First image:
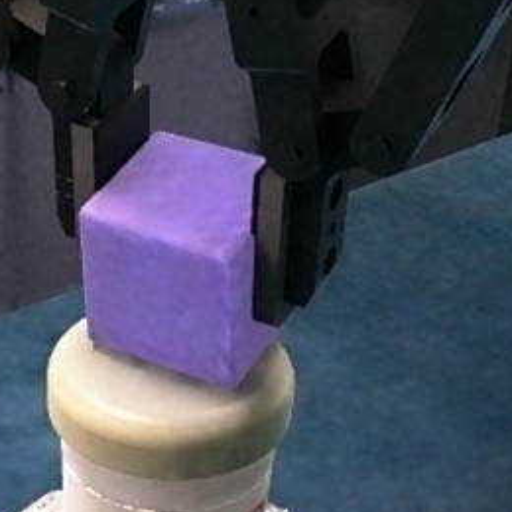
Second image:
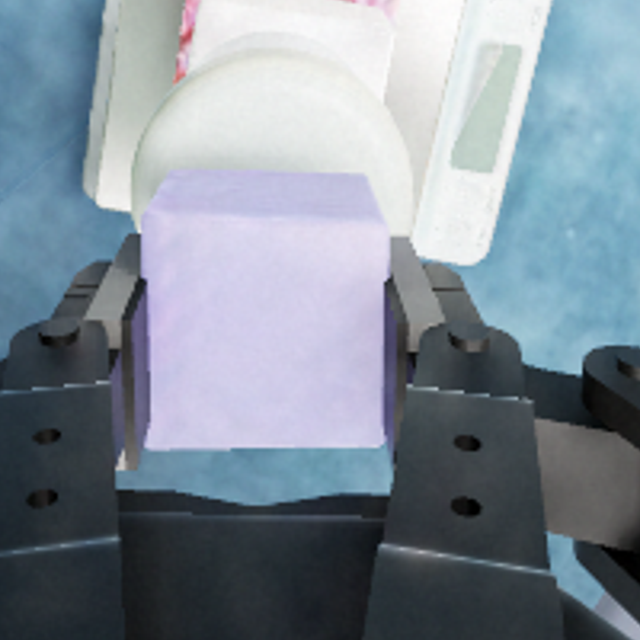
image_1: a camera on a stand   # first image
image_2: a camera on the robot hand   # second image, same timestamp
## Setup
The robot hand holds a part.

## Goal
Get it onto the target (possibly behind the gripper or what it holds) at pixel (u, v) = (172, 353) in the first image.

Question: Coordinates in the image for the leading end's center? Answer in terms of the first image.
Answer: [194, 321]
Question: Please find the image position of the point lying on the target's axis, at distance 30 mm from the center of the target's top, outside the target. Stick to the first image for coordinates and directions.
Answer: [178, 234]
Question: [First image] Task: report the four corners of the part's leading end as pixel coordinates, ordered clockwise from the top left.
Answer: [156, 256], [304, 299], [236, 392], [81, 344]
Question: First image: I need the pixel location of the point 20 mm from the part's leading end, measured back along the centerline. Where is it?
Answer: [193, 249]
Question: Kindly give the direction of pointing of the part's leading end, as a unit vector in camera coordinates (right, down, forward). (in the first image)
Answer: [0.02, 0.71, 0.70]
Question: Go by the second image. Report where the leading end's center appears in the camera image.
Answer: [268, 260]
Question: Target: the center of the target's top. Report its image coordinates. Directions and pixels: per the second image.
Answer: [270, 204]
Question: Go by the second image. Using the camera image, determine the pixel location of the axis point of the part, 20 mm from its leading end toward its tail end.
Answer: [267, 299]
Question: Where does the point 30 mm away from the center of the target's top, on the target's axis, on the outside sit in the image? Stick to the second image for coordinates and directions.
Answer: [268, 278]
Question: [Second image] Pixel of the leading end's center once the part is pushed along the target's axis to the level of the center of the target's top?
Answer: [268, 253]
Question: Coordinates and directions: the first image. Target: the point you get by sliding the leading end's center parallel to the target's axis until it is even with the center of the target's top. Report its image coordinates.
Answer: [193, 333]
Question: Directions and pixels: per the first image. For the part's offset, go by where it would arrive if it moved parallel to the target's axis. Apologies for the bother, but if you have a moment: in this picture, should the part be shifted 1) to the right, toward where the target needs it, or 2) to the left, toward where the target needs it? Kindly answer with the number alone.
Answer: 2
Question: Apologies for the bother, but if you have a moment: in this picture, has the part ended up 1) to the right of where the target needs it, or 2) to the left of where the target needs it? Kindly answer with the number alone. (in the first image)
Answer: 1
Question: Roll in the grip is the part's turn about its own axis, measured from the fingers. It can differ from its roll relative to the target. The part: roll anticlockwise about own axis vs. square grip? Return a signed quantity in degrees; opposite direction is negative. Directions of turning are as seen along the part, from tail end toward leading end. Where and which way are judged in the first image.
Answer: 0.6
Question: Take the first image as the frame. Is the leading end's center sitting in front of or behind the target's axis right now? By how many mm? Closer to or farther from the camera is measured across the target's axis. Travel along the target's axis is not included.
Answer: Behind, 9 mm
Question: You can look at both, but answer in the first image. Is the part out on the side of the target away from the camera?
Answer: Yes
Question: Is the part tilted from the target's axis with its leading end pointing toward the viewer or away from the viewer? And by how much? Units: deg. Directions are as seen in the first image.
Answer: Away, 6.5°
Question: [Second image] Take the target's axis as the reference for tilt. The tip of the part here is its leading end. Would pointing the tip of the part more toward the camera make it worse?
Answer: No
